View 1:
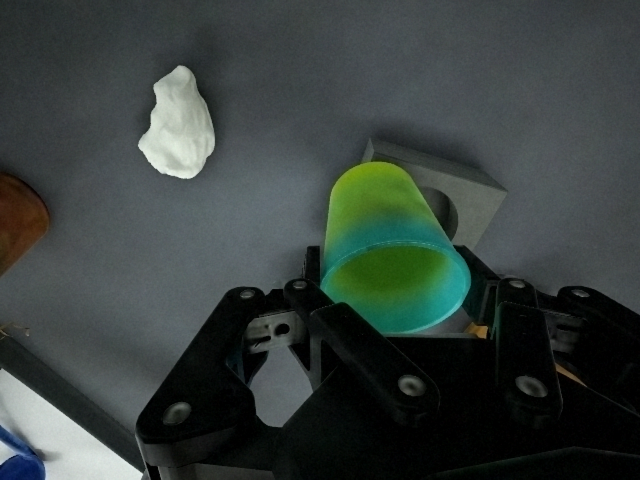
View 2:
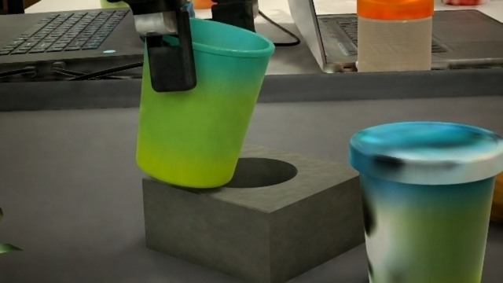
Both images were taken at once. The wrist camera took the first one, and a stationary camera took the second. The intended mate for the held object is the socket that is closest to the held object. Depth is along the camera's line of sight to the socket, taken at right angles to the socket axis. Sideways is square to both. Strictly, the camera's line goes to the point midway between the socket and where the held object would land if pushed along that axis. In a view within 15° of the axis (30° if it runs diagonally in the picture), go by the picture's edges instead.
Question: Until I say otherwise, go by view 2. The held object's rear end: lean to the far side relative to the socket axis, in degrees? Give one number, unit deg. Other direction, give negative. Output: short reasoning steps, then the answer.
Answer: If it were straight, the held object would be seen about 73° from end-on
It's seen about 70° from end-on
Its rear end leans 73 - 70 = 3° to the near side, so its leading end points to the far side
So: -3
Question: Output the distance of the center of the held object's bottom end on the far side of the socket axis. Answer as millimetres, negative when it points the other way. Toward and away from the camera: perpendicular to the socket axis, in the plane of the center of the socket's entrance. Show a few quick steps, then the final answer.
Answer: View 2: leading end at [183, 170], socket at [246, 172]
View 1: leading end at [372, 197], socket at [414, 226]
Let g be the gap along the axis, d the offset away from view 2's camera, and s the offset to the right in view 2
s ≈ -33.6 mm
In view 2 it looks 1.9 mm out along the axis: 0.95 g + 0.3 d + 0.01 s = 1.9
In view 1 it looks -16.7 mm across the axis (right is positive): 1.0 d + 0.04 s = -16.7
Solving: g = 7.2 mm, d = -15.4 mm
So: -15.4
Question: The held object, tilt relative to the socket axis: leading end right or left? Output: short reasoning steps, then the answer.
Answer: Leading end at [183, 170]
50 mm back along its center line: [201, 80]
If it were straight, that would be at [179, 77]
The difference has a component of 22.1 px right
At about 1.96 px/mm, that's 22.1 / 1.96 = 11.3 mm
Its rear end leans asin(11.3 / 50) = 13° that way, so its leading end points left
So: left
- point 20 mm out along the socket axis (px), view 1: [420, 241]
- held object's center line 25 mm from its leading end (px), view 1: [377, 223]
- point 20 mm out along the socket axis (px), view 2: [245, 136]
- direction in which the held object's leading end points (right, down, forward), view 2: [-0.20, 0.93, 0.30]
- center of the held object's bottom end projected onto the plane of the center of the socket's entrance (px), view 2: [184, 183]
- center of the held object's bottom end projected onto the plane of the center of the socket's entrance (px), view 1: [371, 193]
